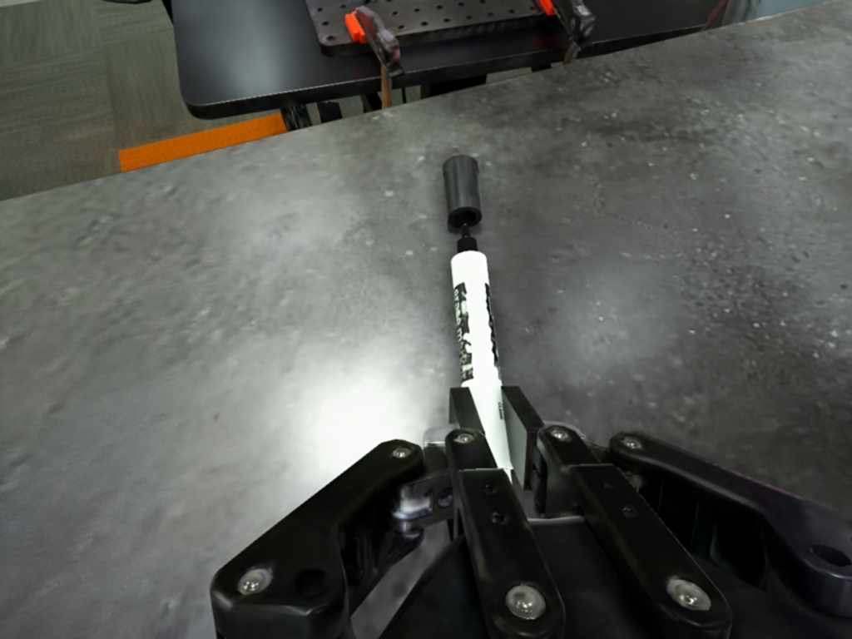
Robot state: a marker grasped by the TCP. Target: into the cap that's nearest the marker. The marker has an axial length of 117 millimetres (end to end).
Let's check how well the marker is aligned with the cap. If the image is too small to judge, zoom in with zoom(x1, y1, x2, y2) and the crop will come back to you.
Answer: zoom(410, 180, 510, 280)
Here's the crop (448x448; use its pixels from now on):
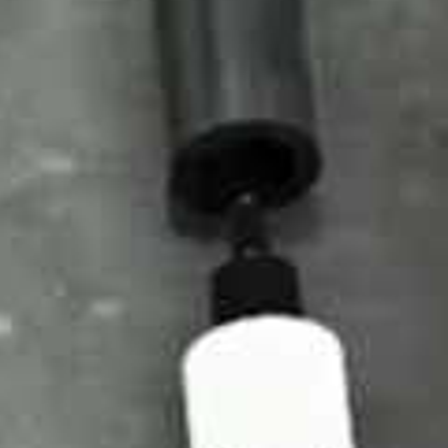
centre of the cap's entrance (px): [245, 170]
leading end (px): [244, 196]
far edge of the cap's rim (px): [248, 200]
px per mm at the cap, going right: 9.5
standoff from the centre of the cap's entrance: 2 mm
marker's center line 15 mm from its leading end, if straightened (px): [256, 314]
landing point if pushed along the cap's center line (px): [243, 180]
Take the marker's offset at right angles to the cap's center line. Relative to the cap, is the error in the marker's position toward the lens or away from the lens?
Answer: Away from the lens
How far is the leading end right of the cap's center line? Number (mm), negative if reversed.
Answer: 0
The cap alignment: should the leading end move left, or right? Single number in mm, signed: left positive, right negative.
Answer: 0
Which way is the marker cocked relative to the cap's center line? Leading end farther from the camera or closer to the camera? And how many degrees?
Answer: 0 degrees
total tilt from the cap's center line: 0 degrees
